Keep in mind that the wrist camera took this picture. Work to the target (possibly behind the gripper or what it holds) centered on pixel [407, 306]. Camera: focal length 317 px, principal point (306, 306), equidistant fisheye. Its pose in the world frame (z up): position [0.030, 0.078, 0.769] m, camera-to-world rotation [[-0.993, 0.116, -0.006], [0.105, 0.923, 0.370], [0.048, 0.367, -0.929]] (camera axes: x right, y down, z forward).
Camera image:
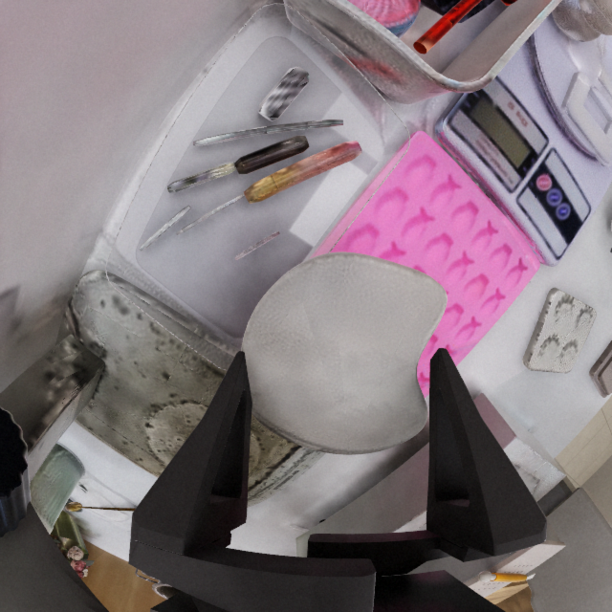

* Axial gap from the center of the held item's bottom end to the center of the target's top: 79.3 mm

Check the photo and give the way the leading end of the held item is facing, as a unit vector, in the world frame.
[-0.15, -0.01, -0.99]
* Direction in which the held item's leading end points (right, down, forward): [0.10, -0.39, 0.92]
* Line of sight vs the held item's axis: 33°
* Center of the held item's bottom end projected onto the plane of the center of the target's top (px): (327, 298)

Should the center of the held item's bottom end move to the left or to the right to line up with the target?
Right

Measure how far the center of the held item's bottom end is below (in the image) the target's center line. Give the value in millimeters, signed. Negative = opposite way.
-6.6

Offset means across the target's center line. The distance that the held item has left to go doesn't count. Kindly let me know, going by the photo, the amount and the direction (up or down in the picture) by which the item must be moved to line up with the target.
Down, 6.6 mm
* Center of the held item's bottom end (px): (348, 364)

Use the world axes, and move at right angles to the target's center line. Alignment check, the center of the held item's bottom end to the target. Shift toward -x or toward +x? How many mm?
54.2 mm -x

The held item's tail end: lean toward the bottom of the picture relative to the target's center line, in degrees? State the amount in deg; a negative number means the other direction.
+1

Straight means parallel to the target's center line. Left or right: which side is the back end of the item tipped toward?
Left

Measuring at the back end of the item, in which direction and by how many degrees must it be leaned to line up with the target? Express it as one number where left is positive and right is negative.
-9°

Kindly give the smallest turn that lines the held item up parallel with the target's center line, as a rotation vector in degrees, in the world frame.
[0, -9, 0]
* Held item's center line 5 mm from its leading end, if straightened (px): (350, 371)
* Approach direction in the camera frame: [-0.05, -0.37, 0.93]

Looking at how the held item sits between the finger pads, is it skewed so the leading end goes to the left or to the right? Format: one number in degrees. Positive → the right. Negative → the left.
+1
